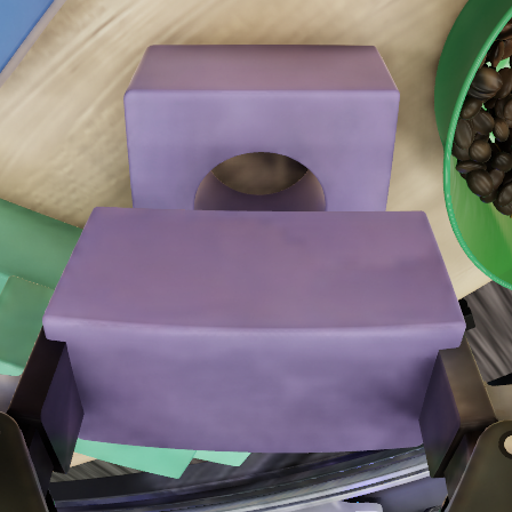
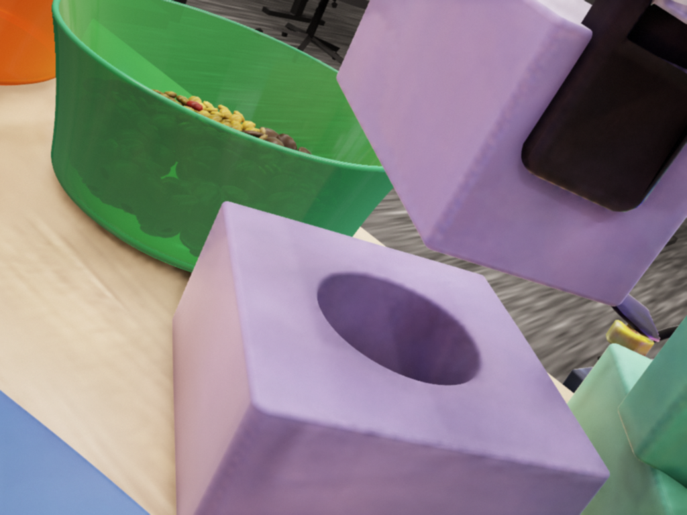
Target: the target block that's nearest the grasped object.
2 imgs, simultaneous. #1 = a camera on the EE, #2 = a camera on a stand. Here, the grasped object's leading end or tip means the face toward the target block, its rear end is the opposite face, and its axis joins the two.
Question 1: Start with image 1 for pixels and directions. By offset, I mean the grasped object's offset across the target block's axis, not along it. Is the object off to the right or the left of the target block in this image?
The left
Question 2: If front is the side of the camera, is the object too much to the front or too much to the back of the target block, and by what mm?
Too much to the front, 5 mm.
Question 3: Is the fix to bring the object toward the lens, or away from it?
Away from the lens, 5 mm.
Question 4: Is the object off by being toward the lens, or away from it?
Toward the lens, 5 mm.
